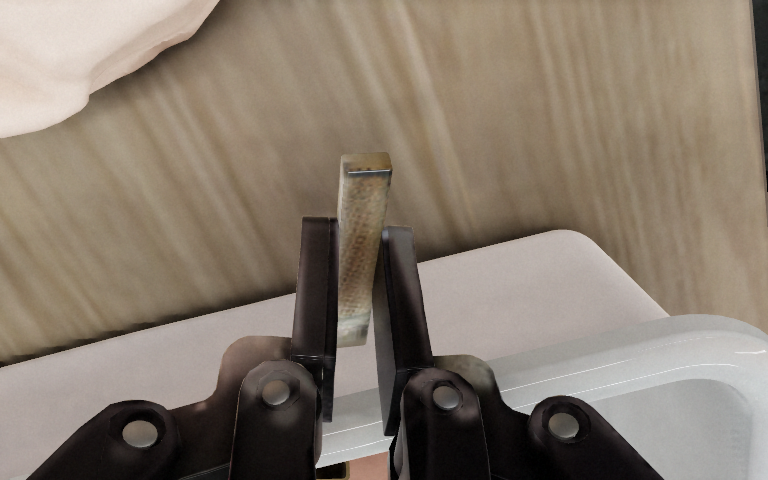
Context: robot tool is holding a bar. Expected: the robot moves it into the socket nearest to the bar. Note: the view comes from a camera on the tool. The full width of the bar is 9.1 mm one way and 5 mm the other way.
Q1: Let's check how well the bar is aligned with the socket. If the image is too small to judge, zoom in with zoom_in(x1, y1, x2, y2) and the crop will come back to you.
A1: zoom_in(180, 210, 450, 480)
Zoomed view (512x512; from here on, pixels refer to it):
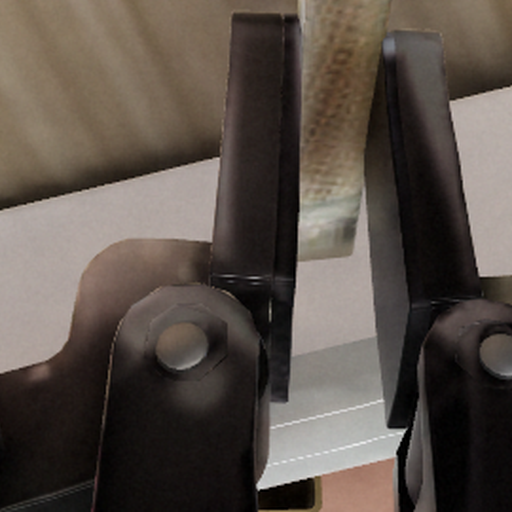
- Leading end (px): (317, 245)
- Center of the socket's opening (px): (280, 488)
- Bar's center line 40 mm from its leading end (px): (339, 45)
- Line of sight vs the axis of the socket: 21°
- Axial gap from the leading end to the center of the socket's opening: 61.2 mm
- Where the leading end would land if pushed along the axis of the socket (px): (295, 437)
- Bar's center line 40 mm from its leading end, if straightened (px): (340, 50)
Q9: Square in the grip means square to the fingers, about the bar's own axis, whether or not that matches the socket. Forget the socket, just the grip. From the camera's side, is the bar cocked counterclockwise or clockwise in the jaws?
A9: counterclockwise
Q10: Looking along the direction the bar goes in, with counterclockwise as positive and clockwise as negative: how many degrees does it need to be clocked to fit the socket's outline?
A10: -7°
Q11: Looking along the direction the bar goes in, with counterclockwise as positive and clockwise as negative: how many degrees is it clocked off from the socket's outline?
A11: 7°
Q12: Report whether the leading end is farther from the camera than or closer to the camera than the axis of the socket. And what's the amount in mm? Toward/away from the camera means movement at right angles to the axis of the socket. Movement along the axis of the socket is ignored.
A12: Farther, 8.9 mm
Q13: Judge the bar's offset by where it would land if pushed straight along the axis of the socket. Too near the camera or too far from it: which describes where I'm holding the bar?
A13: Too far from it.
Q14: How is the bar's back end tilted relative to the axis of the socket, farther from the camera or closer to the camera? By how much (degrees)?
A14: Farther, 1°
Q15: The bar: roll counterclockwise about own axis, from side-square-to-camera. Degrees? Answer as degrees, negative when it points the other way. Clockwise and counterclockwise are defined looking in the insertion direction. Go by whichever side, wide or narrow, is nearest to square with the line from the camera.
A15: 14
